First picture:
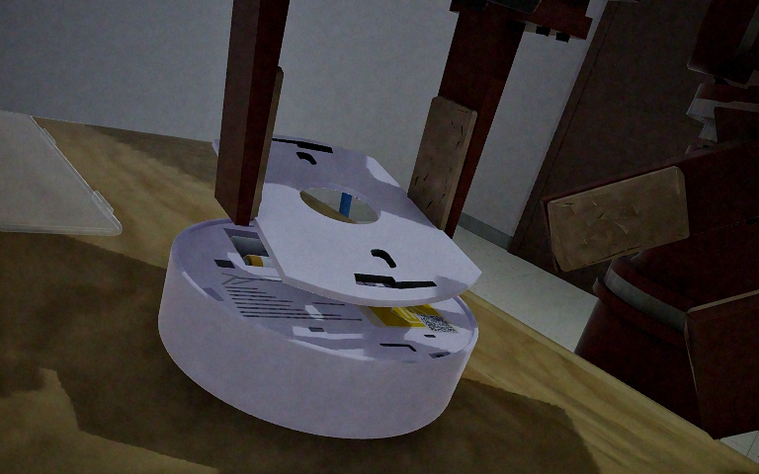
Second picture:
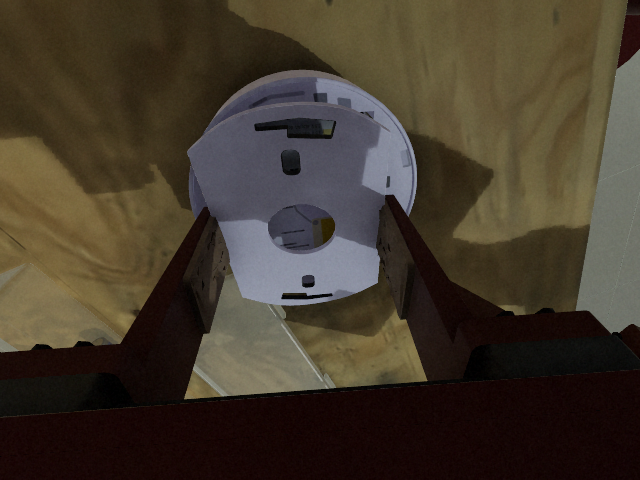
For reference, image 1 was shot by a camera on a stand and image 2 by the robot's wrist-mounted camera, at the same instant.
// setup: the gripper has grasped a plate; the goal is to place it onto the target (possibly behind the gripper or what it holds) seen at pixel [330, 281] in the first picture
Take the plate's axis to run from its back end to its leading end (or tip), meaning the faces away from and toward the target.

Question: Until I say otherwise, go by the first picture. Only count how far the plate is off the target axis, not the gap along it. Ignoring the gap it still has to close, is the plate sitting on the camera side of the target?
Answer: Yes
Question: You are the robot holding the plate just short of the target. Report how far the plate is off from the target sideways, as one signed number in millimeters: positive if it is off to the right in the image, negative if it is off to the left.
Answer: -5 mm
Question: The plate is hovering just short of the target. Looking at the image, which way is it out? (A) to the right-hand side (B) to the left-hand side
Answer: B
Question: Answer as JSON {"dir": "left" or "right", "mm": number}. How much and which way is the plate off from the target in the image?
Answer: {"dir": "left", "mm": 5}
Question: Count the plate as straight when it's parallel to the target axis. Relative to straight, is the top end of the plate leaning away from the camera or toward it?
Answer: It leans 10.7 degrees toward the camera.
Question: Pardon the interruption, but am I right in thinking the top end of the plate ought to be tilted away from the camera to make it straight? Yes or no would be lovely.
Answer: Yes
